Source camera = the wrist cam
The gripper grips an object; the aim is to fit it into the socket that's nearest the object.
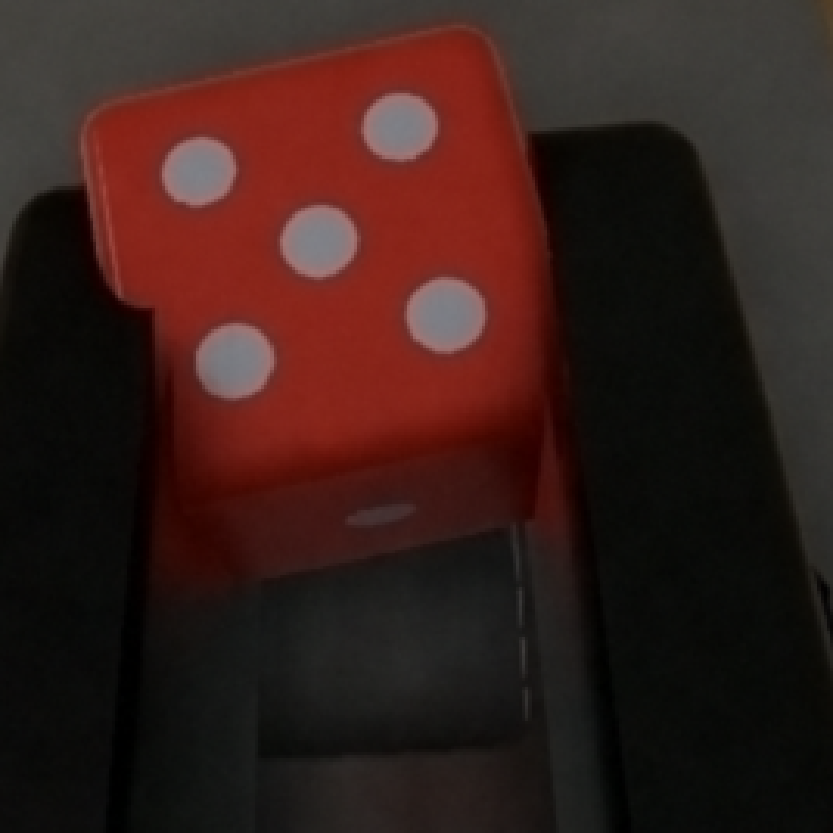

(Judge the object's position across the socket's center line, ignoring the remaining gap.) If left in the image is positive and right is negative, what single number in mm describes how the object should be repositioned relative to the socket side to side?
+2 mm
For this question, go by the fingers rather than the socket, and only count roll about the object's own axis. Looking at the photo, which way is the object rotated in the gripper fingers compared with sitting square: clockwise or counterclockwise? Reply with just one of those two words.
counterclockwise
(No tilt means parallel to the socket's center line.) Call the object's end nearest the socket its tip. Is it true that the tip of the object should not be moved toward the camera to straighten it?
No
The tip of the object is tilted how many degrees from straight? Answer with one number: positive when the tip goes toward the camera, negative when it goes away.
-19°
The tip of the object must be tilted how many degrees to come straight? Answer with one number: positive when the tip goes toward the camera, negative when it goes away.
+19°
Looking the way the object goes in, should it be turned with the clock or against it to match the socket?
With it
